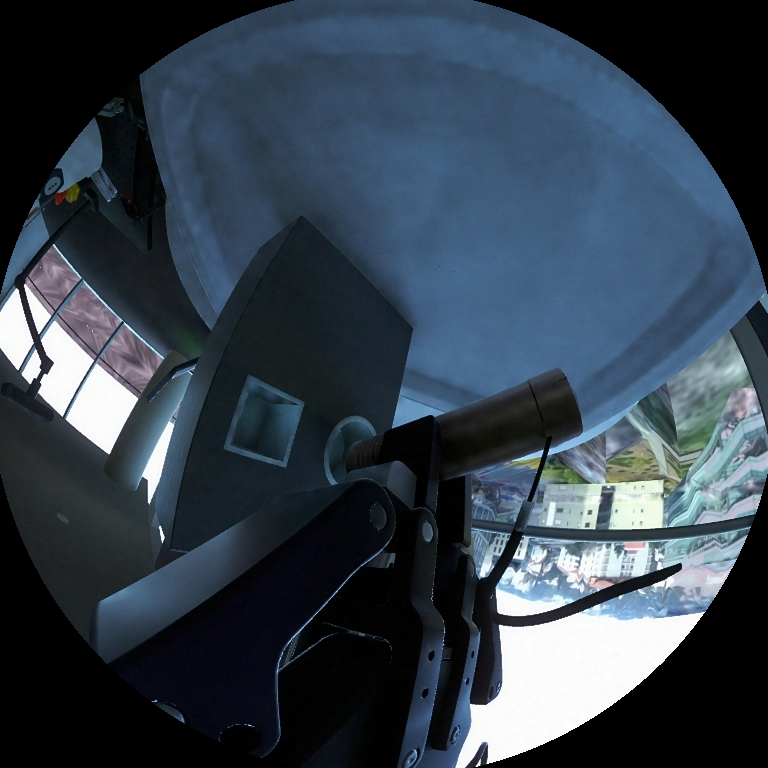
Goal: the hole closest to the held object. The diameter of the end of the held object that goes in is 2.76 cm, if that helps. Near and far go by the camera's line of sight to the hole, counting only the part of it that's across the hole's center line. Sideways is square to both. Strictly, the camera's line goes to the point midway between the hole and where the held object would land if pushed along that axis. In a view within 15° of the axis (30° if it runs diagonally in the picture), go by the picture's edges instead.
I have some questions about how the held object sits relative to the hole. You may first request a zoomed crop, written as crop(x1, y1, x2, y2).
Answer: crop(290, 350, 600, 660)
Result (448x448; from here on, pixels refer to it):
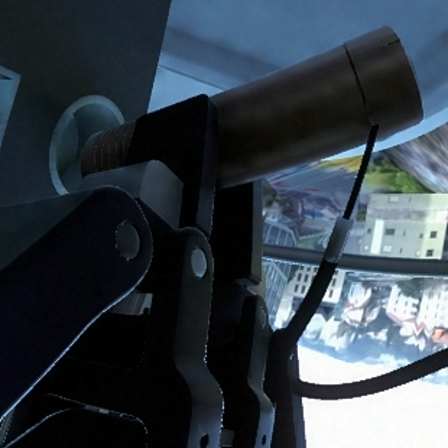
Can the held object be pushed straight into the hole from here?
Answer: No. Swing the held object's tail end 22° toward the bottom of the picture, pivoting on its leading end. Shift the held object 5.9 mm toward the top of the picture and 4.0 mm nearer to the camera. Then guide it straight in.
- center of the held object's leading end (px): (109, 173)
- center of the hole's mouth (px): (92, 151)
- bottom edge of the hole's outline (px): (82, 199)
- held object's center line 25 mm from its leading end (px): (176, 155)
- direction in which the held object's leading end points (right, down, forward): [-0.81, 0.38, 0.46]
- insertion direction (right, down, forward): [-0.80, 0.03, 0.60]
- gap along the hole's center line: 5.3 mm
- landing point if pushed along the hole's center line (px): (96, 171)
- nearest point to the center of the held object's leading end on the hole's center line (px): (105, 154)
